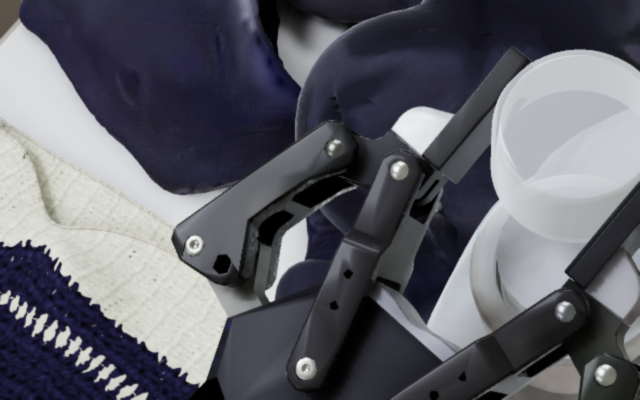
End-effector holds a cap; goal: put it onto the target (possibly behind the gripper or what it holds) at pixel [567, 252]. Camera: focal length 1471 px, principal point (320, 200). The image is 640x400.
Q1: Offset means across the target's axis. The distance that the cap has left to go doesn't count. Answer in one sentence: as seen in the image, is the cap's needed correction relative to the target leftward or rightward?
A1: Its needed correction is leftward.
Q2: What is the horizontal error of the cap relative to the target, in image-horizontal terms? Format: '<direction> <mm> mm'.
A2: right 5.3 mm
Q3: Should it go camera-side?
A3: Yes.
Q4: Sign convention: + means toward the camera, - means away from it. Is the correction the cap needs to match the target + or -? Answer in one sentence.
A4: The correction is +.
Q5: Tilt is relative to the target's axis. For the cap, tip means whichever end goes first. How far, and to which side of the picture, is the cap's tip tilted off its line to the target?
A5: 3.5° to the left
